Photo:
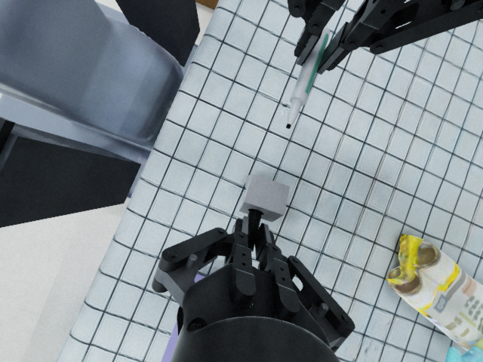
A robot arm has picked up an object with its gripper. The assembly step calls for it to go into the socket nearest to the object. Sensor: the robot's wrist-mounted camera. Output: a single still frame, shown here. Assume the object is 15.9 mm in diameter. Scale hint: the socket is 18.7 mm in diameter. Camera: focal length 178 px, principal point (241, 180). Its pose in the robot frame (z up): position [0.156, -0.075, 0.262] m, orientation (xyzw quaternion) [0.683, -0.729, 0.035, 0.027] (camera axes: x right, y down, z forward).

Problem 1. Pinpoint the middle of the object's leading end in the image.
(255, 214)
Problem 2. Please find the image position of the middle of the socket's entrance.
(256, 211)
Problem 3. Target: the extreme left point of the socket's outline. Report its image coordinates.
(248, 209)
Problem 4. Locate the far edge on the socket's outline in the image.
(255, 214)
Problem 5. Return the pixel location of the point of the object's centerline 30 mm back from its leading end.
(248, 238)
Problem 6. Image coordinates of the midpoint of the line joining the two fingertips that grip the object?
(252, 230)
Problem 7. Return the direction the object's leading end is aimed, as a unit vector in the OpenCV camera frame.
[0.27, -0.76, 0.60]
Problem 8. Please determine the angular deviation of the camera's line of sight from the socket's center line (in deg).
73.5°
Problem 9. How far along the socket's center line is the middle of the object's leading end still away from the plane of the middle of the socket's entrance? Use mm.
2 mm
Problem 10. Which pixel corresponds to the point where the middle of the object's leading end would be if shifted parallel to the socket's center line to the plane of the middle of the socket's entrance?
(255, 213)
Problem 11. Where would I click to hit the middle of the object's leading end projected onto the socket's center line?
(255, 213)
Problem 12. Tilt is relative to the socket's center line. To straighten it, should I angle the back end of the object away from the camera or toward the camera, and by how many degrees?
Away from the camera, 12.1 degrees
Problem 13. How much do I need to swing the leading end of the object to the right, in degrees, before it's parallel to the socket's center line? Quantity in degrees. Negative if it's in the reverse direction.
0.3
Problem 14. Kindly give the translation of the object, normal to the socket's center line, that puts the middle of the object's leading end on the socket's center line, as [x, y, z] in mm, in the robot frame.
[2.6, 0.1, 5.8]
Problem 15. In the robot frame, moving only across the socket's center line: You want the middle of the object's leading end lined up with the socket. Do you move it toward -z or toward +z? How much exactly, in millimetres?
Unclear from this view: probably between 0 mm and 15 mm +z. I'd look again from closer, or from another side.
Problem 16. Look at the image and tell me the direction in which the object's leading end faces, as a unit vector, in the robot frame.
[0.74, -0.37, -0.56]
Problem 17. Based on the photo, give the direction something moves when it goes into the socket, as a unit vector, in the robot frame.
[0.85, -0.38, -0.38]
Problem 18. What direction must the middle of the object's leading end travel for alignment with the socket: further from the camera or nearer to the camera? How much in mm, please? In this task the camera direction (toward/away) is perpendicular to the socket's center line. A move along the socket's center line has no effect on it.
Unclear from this view: somewhere between 20 mm nearer and 2 mm nearer. I'd look again from closer, or from another side.
